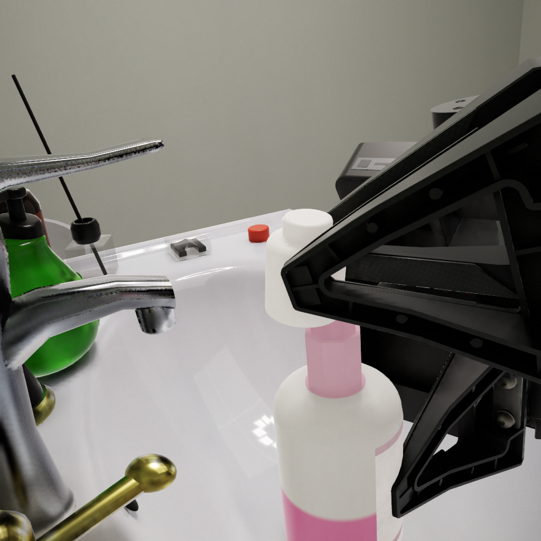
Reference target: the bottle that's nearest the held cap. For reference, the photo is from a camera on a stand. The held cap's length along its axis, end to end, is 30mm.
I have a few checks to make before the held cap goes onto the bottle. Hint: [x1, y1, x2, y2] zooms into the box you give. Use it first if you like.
[220, 200, 420, 400]
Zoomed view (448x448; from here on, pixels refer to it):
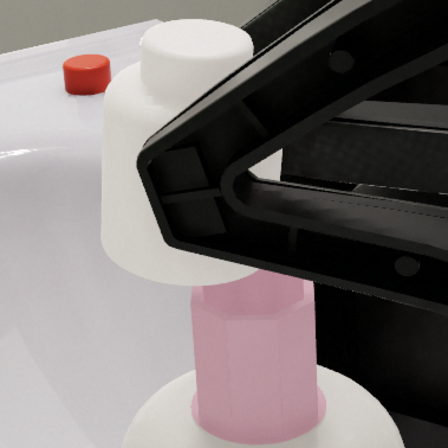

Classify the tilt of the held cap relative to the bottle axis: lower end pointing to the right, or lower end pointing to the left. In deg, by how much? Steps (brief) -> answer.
Lower end at (187, 238)
20 mm back along its center line: (194, 105)
If it were straight, that would be at (177, 101)
The difference has a component of 16.2 px to the right
At about 7.71 px/mm, that's 16.2 / 7.71 = 2.1 mm
Its rear end leans asin(2.1 / 20) = 6° that way, so its lower end points to the left
Answer: 6° left

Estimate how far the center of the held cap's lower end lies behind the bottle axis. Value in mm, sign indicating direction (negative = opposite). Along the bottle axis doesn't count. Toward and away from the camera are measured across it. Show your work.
Lower end at (187, 238), bottle at (253, 289)
Gap along the axis ≈ 10.7 mm
Pushed straight on, it lands at (192, 307)
Its miss has a component of 15.0 px toward the viewer
Scale that way ≈ 3.52 px/mm
Offset = 15.0 / 3.52 = 4.3 mm
Answer: -4.3

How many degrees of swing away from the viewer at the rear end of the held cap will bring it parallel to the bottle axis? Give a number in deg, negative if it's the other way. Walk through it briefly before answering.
If it were straight, the held cap would be seen about 63° from end-on
It's seen about 59° from end-on
Its rear end leans 63 - 59 = 4° toward the viewer, so its lower end points away from the viewer
Answer: 4

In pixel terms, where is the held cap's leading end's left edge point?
(101, 235)

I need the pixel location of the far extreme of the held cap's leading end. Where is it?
(187, 197)

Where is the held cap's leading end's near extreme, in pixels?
(187, 285)

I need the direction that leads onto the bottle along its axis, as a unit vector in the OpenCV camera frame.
[0.09, 0.92, 0.39]

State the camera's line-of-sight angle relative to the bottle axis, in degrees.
61

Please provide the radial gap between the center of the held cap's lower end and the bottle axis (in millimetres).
9.7
